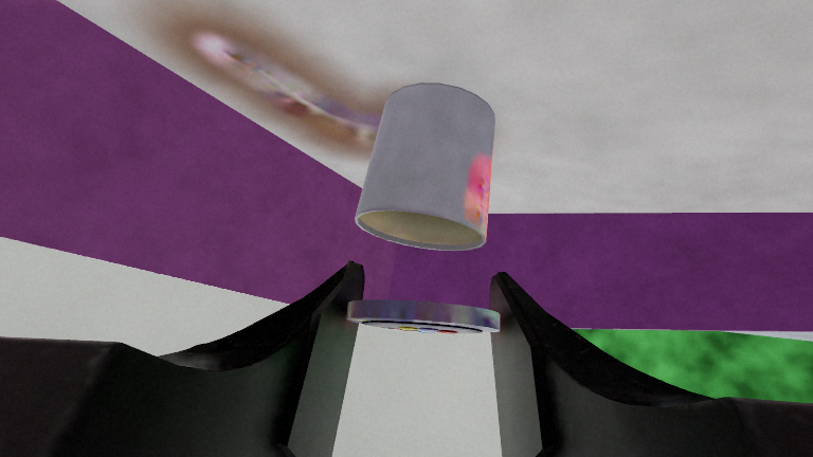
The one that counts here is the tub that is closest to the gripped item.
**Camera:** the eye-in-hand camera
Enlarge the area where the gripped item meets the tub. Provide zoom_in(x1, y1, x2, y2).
zoom_in(310, 140, 540, 370)
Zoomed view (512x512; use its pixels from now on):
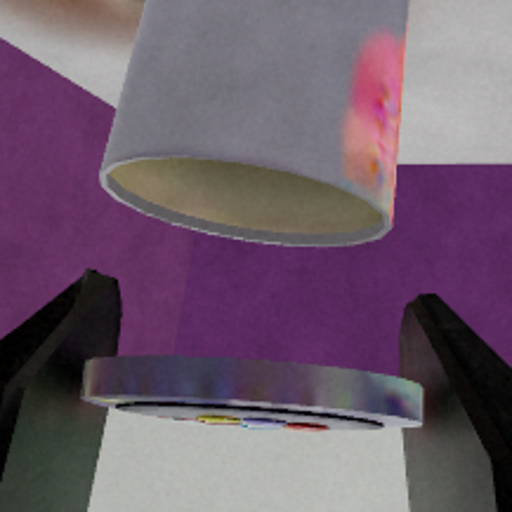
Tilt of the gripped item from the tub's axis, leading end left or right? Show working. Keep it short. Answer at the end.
Leading end at (251, 378)
10 mm back along its center line: (246, 450)
If it were straight, that would be at (239, 450)
The difference has a component of 7.0 px right
At about 7.21 px/mm, that's 7.0 / 7.21 = 1.0 mm
Its tail end leans asin(1.0 / 10) = 6° that way, so its leading end points left
Answer: left
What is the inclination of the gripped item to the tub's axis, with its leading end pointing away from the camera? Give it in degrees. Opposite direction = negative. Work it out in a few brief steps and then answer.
If it were straight, the gripped item would be seen about 85° from end-on
It's seen about 85° from end-on
Its tail end leans 85 - 85 = 0°
Answer: 0
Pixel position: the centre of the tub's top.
(243, 207)
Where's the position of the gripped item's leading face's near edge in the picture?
(257, 359)
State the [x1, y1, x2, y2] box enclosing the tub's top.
[151, 176, 337, 233]
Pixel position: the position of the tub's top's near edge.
(246, 179)
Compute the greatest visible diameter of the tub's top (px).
188
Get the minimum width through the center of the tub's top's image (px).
49
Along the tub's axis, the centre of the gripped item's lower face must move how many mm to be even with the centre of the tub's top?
24.8 mm
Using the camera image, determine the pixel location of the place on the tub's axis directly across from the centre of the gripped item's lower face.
(215, 372)
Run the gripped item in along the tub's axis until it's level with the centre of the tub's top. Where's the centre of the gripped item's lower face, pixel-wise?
(277, 212)
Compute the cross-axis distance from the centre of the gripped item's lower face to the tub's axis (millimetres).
5.1
